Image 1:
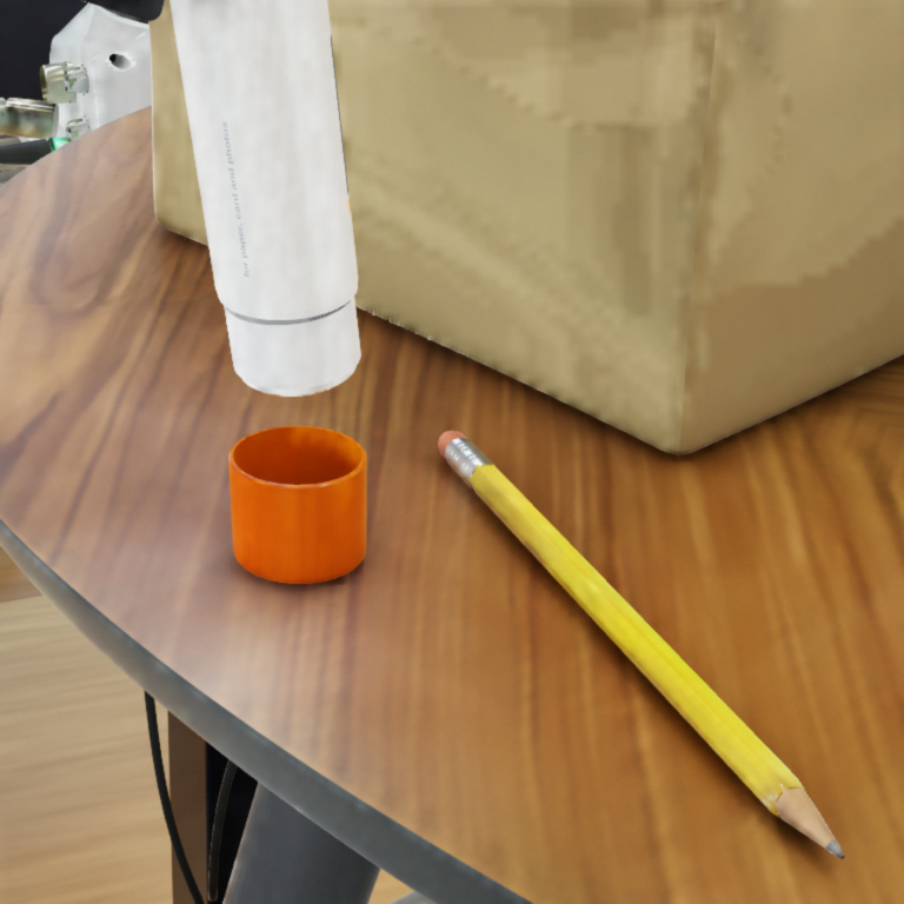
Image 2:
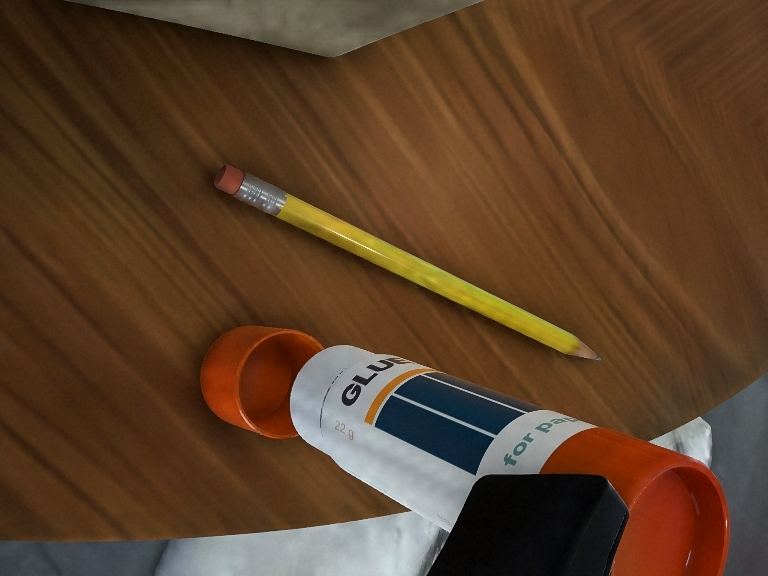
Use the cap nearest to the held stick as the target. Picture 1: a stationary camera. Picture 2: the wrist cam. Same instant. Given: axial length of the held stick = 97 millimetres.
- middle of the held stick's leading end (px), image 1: [298, 371]
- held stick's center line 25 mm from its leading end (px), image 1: [285, 254]
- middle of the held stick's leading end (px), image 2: [332, 394]

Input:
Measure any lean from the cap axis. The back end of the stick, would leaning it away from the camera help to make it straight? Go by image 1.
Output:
Yes

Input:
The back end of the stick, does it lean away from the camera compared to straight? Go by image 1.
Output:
No
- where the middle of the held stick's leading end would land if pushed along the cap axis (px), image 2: [292, 386]
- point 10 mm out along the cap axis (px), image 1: [296, 411]
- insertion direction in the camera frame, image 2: [-0.55, 0.00, 0.83]
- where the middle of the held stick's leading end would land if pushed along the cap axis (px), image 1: [300, 460]
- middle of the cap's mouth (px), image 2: [286, 383]
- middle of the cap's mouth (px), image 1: [297, 456]

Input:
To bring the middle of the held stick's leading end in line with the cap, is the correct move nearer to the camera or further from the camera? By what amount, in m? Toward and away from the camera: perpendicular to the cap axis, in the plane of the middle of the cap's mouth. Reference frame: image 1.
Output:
0.0020 m further

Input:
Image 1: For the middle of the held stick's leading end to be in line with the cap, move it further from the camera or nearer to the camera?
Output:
further
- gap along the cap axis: 0.0196 m
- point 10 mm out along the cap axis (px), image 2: [305, 387]
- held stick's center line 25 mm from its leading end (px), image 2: [391, 419]

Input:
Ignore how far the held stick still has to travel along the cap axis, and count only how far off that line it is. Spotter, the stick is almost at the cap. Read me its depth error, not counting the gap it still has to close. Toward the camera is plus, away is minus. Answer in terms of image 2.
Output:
-2.0 mm

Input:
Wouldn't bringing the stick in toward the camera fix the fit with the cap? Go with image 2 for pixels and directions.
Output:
Yes

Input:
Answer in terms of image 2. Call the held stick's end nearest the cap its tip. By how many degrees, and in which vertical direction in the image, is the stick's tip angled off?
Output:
6° up

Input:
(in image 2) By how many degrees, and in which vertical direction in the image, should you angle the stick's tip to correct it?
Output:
6° down
